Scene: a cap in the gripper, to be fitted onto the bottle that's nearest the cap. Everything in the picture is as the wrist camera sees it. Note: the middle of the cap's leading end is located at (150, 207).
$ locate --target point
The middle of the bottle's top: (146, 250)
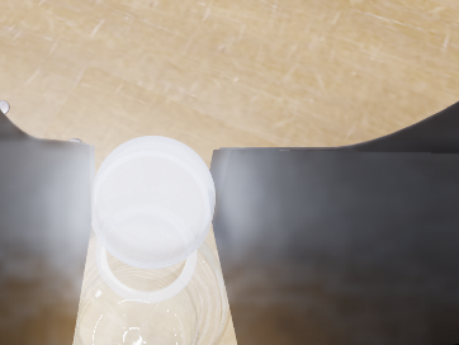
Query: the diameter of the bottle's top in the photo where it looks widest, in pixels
103 px
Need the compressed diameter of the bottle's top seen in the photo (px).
99 px
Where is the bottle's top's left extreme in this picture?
(95, 243)
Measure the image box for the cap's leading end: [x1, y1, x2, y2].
[89, 150, 211, 269]
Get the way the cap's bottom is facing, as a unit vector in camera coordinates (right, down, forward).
[-0.04, 0.35, 0.94]
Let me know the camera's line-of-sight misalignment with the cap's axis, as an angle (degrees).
15°
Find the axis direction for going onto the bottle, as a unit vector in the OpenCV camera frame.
[-0.02, 0.47, 0.88]
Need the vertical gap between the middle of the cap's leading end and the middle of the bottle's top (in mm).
34 mm
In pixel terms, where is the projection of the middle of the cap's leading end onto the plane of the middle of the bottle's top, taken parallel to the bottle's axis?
(144, 252)
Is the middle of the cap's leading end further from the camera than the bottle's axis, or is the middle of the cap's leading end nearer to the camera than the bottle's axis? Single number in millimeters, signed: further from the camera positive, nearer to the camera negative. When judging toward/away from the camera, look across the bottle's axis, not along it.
-1
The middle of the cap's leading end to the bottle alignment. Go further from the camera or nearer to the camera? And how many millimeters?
further, 1 mm
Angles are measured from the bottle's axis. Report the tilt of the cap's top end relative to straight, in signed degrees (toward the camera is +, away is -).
+7°
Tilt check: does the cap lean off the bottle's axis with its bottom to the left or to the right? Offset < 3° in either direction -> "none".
none
